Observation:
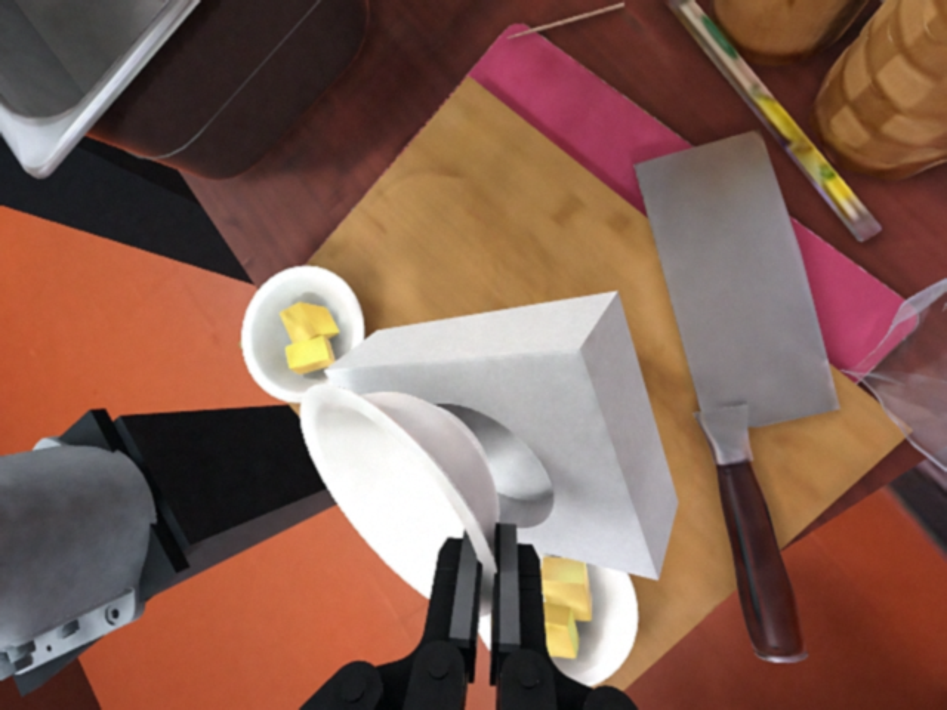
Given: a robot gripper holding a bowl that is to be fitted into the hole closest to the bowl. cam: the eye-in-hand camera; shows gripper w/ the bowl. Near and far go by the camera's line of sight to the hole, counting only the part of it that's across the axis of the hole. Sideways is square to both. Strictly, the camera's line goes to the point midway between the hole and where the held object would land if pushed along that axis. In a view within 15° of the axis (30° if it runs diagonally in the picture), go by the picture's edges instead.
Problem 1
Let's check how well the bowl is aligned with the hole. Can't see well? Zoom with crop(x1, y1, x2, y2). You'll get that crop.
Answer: crop(250, 200, 620, 570)
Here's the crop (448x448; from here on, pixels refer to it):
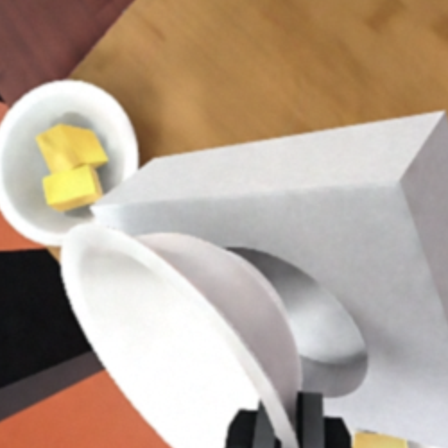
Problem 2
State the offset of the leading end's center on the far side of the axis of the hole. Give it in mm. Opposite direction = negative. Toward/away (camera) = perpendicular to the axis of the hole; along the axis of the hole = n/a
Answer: -19.3
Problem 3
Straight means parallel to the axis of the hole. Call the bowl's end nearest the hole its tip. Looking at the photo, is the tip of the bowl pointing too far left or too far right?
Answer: It's pointing too far right.
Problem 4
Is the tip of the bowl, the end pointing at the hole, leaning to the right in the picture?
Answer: Yes
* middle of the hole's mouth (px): (274, 326)
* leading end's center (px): (241, 301)
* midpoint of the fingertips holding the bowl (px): (289, 435)
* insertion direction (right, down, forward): [0.51, -0.53, 0.68]
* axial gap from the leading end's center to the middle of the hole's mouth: 12.3 mm
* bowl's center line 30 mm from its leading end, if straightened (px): (184, 371)
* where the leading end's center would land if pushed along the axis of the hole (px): (261, 276)
